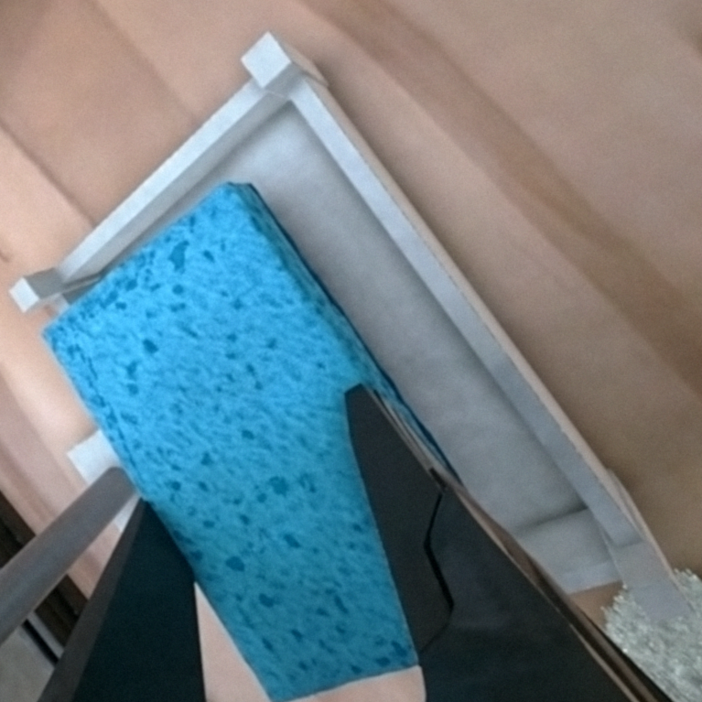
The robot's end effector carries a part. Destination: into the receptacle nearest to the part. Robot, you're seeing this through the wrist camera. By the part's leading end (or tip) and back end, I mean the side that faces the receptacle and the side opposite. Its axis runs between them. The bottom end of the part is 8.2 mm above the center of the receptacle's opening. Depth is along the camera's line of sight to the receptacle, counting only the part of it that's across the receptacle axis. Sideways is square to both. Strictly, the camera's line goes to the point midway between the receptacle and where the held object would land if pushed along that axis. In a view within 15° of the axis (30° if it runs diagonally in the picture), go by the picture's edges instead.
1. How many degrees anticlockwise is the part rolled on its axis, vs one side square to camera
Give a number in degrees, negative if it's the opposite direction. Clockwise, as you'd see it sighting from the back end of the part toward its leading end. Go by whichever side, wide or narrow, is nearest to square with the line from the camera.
-22
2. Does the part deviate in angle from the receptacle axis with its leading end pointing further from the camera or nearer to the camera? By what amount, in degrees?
further, 5°
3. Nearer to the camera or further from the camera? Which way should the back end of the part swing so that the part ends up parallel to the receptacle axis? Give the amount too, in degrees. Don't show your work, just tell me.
further, 5°
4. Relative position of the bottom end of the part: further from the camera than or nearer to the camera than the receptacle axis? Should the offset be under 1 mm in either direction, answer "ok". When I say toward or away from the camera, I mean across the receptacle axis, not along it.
further
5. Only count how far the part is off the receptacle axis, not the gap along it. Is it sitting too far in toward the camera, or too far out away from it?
Too far out away from it
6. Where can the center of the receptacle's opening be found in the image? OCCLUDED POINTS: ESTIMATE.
(295, 400)
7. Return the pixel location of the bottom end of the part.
(272, 428)
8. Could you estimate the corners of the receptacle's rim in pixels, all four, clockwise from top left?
(55, 287), (278, 79), (627, 557), (307, 645)
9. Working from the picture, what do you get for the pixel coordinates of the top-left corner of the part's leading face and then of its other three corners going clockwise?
(77, 318), (251, 174), (529, 573), (290, 654)
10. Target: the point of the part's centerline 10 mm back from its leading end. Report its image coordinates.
(258, 447)
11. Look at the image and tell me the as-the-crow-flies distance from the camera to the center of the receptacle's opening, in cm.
12.8 cm
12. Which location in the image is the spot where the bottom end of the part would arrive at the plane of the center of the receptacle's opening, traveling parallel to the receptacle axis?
(282, 412)
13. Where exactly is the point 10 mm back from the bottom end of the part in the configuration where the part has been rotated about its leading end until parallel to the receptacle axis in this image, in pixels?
(258, 451)
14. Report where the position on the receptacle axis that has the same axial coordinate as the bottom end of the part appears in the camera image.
(286, 416)
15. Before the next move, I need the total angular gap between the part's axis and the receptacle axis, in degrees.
5°
